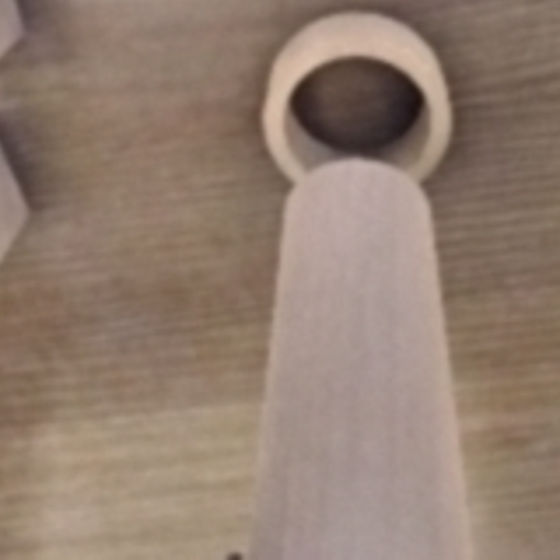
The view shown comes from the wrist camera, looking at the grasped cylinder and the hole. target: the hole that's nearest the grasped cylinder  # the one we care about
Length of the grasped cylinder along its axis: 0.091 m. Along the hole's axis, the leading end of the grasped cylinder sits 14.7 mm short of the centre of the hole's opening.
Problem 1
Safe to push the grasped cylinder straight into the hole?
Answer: Not yet. Tilt the grasped cylinder's back end 8 deg toward the viewer, pivoting on its leading end. Shift the grasped cylinder 14 mm toward the viewer. Then slide it straight in.

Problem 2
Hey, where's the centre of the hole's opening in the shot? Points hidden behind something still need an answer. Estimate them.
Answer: [356, 123]

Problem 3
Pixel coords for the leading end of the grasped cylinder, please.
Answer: [357, 217]

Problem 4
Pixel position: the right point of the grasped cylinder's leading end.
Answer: [430, 217]

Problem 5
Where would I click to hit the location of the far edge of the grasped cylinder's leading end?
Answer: [358, 271]

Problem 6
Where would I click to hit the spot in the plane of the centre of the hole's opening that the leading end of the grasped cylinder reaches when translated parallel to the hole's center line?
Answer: [356, 176]
